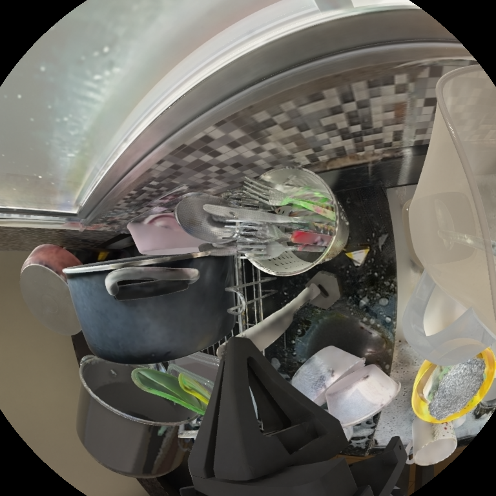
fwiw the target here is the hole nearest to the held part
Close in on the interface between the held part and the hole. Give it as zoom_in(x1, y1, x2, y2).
zoom_in(270, 250, 370, 350)
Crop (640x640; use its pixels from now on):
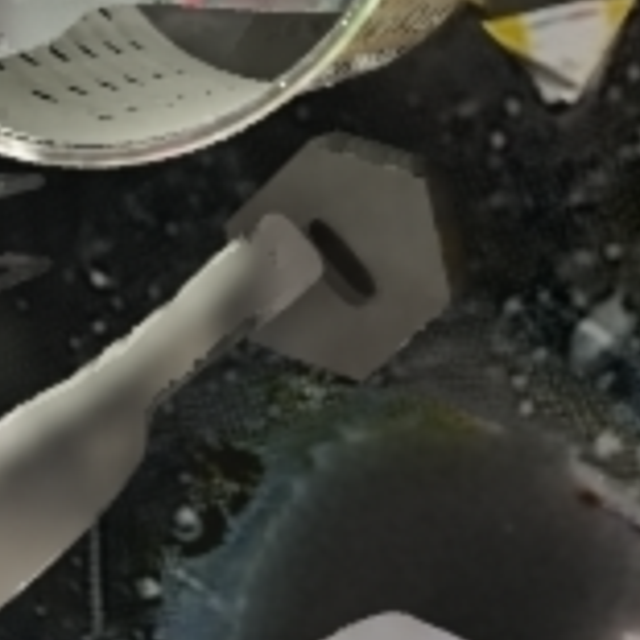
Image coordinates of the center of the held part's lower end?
[300, 238]
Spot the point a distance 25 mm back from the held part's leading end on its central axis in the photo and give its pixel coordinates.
[273, 263]
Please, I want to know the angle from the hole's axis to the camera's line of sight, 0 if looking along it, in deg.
17°
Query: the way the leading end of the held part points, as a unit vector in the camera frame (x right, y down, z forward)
[0.53, -0.03, 0.85]
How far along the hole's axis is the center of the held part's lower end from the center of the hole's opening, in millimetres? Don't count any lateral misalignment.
Hard to tell at this size: roughly 2 to 33 mm. A closer look would help.
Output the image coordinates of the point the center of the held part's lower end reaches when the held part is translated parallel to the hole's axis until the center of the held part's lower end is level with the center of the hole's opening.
[312, 230]
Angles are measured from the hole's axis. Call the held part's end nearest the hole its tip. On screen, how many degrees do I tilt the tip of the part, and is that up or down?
3°, down
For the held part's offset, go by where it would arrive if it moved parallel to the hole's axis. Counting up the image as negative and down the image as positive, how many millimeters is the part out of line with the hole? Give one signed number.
-7.2 mm
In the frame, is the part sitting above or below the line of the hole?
Above
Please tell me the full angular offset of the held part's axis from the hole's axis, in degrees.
3°
